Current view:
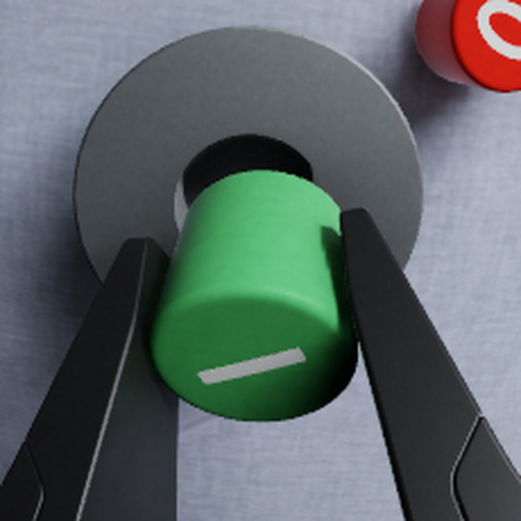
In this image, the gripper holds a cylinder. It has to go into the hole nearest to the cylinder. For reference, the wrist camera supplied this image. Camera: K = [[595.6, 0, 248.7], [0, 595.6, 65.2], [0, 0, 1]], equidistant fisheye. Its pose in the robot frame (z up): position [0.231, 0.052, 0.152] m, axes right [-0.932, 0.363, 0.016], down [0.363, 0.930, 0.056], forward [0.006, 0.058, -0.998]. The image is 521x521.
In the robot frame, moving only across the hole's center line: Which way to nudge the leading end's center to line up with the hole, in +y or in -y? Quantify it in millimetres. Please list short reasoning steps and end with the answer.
Move right ≈ -2.5 mm, along [-0.96, 0.28, 0.00]
Move away from the camera ≈ -0.9 mm, along [0.28, 0.96, 0.00]
y: -2.5 × 0.28 + -0.9 × 0.96 = -1.6 mm
Answer: 1.6 mm -y

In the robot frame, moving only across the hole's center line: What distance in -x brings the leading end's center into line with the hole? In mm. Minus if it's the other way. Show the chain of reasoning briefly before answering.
Move right ≈ -2.5 mm, along [-0.96, 0.28, 0.00]
Move away from the camera ≈ -0.9 mm, along [0.28, 0.96, 0.00]
x: -2.5 × -0.96 + -0.9 × 0.28 = 2.1 mm
Answer: -2.1

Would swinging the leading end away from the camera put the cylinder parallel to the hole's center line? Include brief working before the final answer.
If it were straight, the cylinder would be seen about 20° from end-on
It's seen about 37° from end-on
Its back end leans 37 - 20 = 17° away from the camera, so its leading end points toward the camera
Answer: yes

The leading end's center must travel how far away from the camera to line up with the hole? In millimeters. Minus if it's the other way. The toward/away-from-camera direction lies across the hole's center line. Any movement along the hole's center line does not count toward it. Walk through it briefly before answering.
Leading end at [265, 238], hole at [249, 207]
Gap along the axis ≈ 15.9 mm
Pushed straight in, it lands at [262, 211]
Its miss has a component of 4.4 px away from the camera
Scale that way ≈ 4.82 px/mm
Offset = 4.4 / 4.82 = 0.9 mm
Answer: -0.9

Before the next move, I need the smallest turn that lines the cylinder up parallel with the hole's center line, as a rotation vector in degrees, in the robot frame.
[14, -12, 0]

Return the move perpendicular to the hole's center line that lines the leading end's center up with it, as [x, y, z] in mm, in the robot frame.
[2.1, -1.6, 0.0]

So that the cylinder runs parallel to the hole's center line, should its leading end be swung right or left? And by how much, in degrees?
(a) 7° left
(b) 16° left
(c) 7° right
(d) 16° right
a

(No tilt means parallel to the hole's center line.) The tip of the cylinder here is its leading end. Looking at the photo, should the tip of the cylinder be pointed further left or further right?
It should be pointed further left.
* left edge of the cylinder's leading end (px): [184, 238]
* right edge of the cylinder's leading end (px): [348, 235]
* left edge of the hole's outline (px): [174, 213]
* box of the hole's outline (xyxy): [174, 134, 323, 276]
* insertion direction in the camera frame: [-0.02, -0.06, 1.00]
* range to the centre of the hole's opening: 11.8 cm
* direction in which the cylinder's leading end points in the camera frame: [0.09, -0.35, 0.93]
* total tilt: 18°
